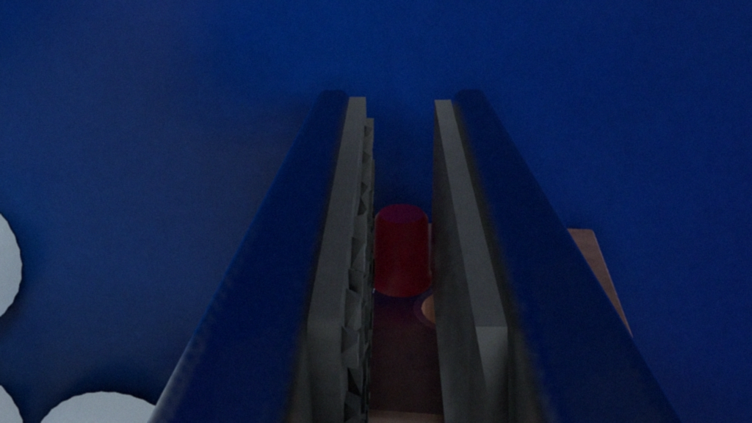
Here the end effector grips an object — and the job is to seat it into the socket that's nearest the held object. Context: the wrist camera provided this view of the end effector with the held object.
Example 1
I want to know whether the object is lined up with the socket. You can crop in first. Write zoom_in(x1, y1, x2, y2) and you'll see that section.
zoom_in(180, 43, 560, 423)
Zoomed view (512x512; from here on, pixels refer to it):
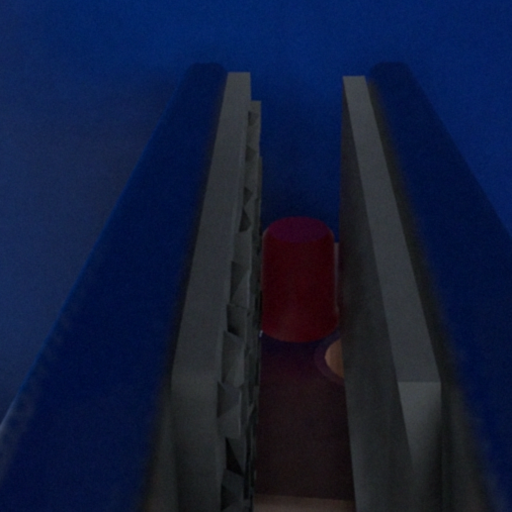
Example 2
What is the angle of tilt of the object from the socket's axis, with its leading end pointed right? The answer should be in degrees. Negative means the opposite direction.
-1
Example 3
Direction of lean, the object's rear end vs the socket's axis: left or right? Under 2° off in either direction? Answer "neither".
neither
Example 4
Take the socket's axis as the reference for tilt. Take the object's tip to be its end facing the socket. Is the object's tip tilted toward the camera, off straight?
No.
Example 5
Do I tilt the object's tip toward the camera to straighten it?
Yes.
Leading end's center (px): (297, 320)
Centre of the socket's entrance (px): (382, 357)
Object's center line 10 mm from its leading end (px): (298, 229)
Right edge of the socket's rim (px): (441, 359)
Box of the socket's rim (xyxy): [325, 330, 441, 387]
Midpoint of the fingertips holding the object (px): (297, 191)
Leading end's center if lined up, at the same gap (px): (384, 319)
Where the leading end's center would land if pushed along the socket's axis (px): (297, 358)
